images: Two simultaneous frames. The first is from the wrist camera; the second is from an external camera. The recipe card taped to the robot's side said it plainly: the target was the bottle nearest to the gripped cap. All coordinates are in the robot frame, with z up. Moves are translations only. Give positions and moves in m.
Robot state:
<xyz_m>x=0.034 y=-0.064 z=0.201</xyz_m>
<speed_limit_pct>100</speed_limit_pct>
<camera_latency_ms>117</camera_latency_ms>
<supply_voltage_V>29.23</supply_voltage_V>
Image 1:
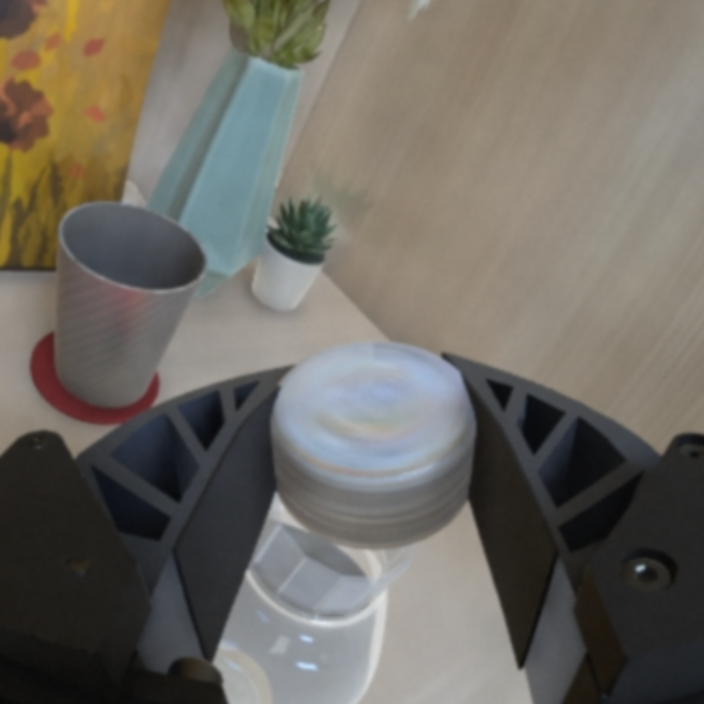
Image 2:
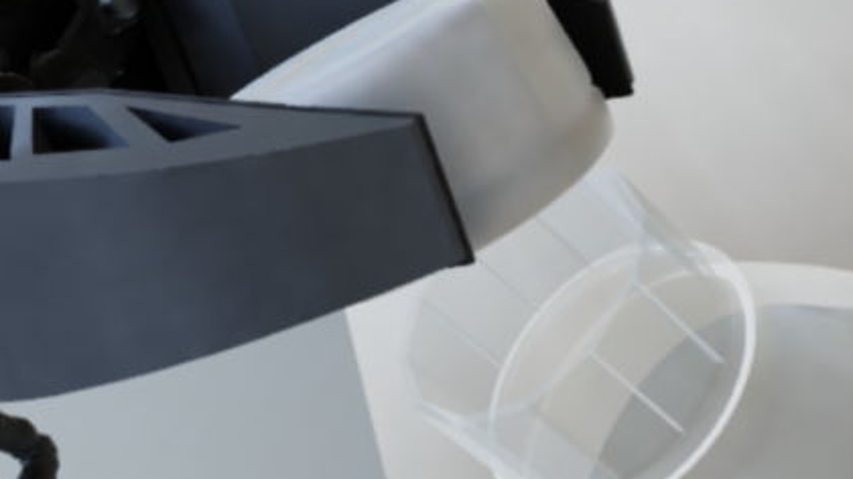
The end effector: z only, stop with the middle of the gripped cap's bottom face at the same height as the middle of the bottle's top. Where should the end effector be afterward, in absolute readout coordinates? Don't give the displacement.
x=0.034 y=-0.064 z=0.187

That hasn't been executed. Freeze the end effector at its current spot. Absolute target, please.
x=0.034 y=-0.064 z=0.201

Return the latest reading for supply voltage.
29.23 V
